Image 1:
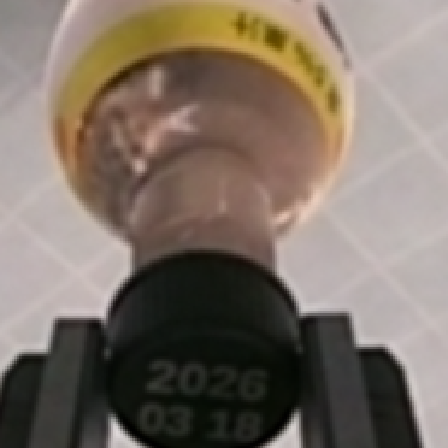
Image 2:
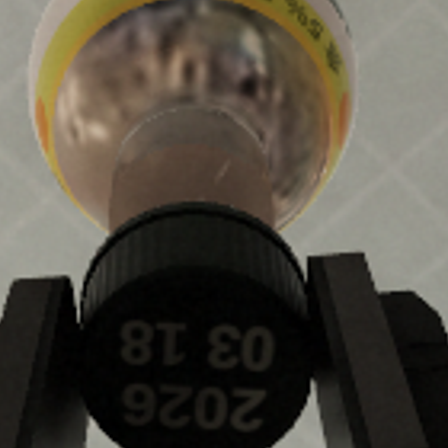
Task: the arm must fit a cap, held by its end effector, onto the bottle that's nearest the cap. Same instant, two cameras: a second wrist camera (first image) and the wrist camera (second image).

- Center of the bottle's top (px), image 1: (203, 271)
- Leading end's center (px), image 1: (203, 327)
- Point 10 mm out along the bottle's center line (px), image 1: (204, 308)
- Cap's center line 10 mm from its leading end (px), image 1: (203, 370)
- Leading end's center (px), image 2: (194, 303)
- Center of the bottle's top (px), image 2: (191, 221)
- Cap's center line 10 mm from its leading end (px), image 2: (195, 345)
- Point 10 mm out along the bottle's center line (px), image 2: (191, 252)
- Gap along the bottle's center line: 18.5 mm
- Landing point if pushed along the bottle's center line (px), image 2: (194, 240)
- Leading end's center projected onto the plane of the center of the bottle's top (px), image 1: (202, 256)
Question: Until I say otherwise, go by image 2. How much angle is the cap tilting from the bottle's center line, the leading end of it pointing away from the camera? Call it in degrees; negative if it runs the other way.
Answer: -1
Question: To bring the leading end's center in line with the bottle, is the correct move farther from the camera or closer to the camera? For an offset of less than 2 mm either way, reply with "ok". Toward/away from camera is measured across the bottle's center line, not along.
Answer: Closer
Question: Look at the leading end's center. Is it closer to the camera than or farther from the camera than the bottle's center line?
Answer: Farther
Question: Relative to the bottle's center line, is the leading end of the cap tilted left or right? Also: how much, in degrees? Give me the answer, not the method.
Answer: 0 degrees
